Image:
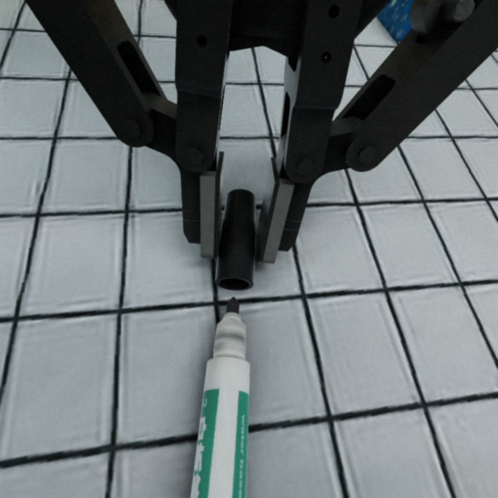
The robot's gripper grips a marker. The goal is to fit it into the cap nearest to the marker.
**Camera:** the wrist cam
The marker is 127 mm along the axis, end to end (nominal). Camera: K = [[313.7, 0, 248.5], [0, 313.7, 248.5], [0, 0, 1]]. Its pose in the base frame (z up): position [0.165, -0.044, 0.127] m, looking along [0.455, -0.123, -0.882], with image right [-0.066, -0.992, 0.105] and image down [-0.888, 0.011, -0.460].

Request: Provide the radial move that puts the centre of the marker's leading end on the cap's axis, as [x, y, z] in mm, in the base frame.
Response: [0.0, 0.1, 0.3]
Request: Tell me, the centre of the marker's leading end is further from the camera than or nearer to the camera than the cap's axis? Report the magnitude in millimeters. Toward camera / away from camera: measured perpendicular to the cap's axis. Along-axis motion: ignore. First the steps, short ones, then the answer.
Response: Leading end at (233, 297), cap at (234, 284)
Gap along the axis ≈ 5.5 mm
Pushed straight in, it lands at (234, 284)
Its miss has a component of 0.3 px further from the camera
Scale that way ≈ 0.9 px/mm
Offset = 0.3 / 0.9 = 0.3 mm
Answer: 0.3 mm further
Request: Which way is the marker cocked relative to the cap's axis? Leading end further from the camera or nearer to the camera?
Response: further
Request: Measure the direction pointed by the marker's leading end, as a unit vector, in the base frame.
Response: [0.98, -0.12, -0.17]
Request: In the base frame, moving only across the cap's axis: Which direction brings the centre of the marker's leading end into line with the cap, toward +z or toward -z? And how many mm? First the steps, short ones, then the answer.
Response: Move to the right ≈ -0.1 mm, along [-0.12, -0.99, 0.04]
Move further from the camera ≈ -0.3 mm, along [0.00, -0.04, -1.00]
z: -0.1 × 0.04 + -0.3 × -1.0 = 0.3 mm
Answer: 0.3 mm +z
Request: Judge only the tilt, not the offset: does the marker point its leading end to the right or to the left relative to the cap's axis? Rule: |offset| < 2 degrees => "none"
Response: none
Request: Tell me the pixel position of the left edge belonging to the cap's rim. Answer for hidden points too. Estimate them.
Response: (219, 283)
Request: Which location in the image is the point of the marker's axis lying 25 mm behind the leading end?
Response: (228, 360)
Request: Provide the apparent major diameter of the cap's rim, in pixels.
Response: 30
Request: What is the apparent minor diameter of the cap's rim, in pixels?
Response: 11
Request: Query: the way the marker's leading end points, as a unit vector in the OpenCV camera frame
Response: [0.04, -0.79, 0.61]
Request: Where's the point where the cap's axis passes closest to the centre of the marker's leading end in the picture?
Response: (233, 297)
